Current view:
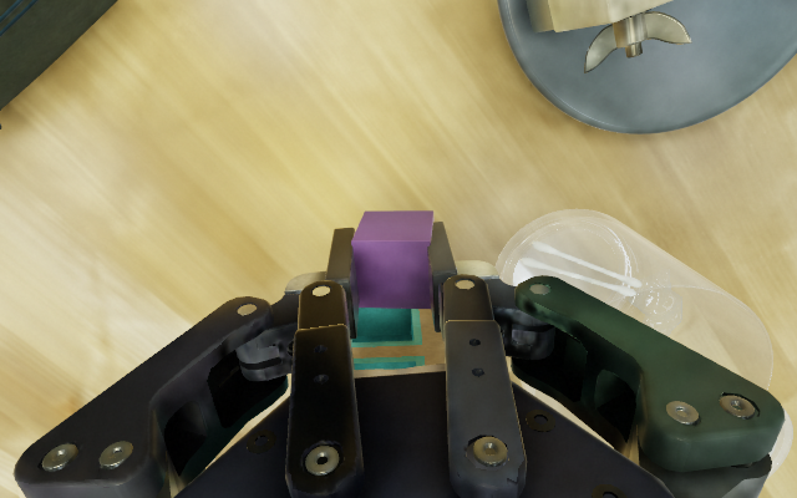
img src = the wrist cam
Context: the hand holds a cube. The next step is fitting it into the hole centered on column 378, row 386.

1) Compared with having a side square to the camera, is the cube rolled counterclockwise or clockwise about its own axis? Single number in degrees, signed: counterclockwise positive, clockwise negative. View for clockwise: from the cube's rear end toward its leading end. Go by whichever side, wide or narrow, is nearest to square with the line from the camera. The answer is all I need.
-7.9

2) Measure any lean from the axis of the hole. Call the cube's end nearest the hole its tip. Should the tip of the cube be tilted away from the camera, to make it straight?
No

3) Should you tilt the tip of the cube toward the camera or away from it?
toward

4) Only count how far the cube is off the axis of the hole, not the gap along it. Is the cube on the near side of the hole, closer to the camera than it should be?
No

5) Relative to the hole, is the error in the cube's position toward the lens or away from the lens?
Away from the lens

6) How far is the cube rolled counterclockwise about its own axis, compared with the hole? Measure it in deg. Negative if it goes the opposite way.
-7.5

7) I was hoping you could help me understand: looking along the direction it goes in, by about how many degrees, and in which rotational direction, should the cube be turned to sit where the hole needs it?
7.5° counterclockwise

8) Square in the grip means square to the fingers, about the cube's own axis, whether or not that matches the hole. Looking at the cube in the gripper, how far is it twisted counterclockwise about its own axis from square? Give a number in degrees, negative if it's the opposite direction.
-8.7

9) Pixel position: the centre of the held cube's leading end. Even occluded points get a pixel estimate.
(398, 289)

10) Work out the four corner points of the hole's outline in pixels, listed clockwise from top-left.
(342, 364), (416, 361), (420, 413), (335, 416)

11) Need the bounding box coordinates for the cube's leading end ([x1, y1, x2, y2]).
[357, 271, 434, 309]

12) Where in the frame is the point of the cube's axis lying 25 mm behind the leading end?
(394, 226)

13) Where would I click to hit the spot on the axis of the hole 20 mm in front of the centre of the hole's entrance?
(375, 339)

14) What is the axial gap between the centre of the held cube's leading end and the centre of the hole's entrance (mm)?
30.4 mm

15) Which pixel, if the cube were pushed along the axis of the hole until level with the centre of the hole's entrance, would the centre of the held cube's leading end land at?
(400, 359)

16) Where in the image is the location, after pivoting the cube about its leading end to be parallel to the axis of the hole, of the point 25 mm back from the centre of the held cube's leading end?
(396, 224)
